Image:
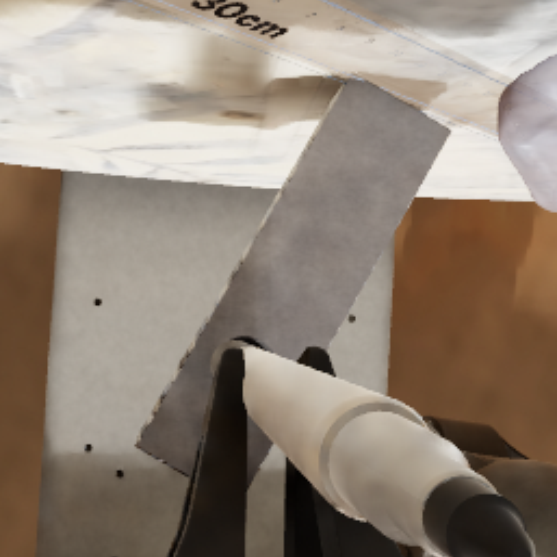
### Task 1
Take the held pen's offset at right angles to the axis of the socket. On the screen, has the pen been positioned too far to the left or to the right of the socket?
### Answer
It has been positioned too far to the left.
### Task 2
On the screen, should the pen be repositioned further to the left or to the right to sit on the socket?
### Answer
It should be repositioned further to the right.
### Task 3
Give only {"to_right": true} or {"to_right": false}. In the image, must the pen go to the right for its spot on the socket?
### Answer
{"to_right": true}
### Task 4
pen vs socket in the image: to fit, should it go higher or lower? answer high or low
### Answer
low
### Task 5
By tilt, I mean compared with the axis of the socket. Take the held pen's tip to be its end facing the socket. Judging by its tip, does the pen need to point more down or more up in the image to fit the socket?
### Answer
down
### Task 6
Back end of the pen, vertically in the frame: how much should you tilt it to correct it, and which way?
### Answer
2.4°, up
